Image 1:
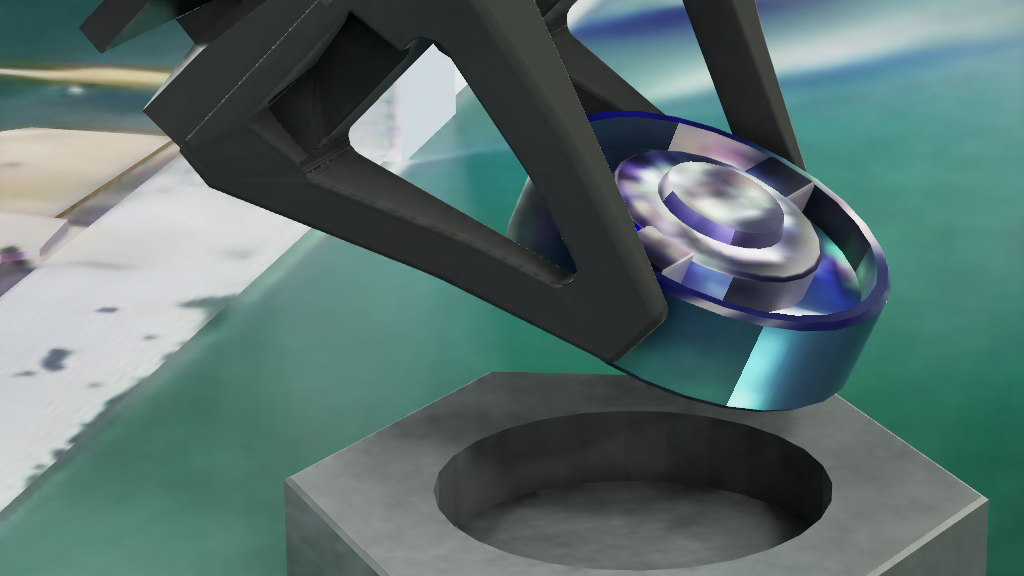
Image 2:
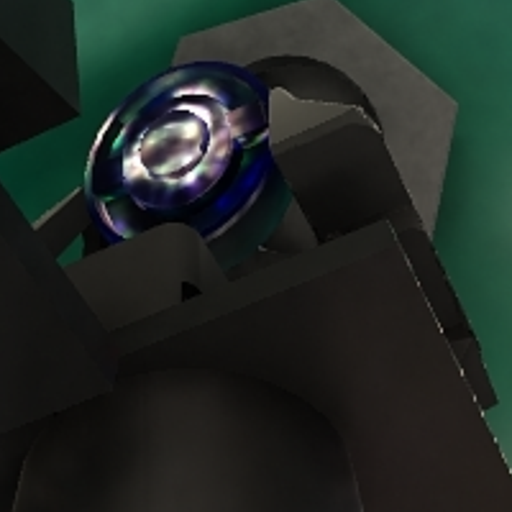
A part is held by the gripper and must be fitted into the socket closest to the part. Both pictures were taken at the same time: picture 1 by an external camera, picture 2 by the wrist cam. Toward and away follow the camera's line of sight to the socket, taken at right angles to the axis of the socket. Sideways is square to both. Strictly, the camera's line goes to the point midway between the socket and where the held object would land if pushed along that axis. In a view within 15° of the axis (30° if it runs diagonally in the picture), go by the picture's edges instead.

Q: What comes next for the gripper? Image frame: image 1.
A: Swing the part's rear end 21° left and 10° away from the camera, pivoting on its leading end. Shift the part 7.7 mm left and 23.9 mm towards the camera. Then push it straight in.
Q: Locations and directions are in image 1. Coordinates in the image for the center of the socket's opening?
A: [632, 486]
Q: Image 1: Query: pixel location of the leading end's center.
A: [677, 302]
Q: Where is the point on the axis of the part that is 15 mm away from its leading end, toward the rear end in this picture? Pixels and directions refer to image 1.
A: [709, 232]
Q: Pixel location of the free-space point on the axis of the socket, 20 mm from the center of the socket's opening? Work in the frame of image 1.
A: [632, 377]
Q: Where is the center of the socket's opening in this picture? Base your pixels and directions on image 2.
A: [285, 148]
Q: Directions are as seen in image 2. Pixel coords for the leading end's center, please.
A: [203, 177]
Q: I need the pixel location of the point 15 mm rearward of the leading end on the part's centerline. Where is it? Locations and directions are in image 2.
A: [182, 153]
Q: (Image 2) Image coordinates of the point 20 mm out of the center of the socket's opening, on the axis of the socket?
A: [273, 139]
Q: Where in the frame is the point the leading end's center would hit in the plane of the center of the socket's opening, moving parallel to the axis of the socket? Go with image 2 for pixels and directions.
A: [224, 185]
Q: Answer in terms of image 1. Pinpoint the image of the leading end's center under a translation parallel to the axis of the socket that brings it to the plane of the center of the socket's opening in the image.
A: [677, 432]
